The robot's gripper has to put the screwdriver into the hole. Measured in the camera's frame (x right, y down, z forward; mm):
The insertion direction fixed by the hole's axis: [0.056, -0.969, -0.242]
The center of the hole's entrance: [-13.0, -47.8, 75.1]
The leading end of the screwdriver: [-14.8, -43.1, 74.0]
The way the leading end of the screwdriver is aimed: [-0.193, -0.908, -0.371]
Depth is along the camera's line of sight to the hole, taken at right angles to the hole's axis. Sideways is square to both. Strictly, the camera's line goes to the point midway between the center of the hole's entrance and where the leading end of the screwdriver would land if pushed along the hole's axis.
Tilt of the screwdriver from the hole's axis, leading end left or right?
Left
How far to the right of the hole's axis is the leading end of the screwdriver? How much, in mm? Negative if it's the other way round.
-2.0
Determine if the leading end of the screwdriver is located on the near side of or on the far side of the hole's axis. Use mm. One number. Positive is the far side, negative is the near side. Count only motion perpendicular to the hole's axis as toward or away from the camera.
-1.9
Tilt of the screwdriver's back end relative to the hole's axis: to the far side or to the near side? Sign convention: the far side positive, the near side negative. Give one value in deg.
5.5
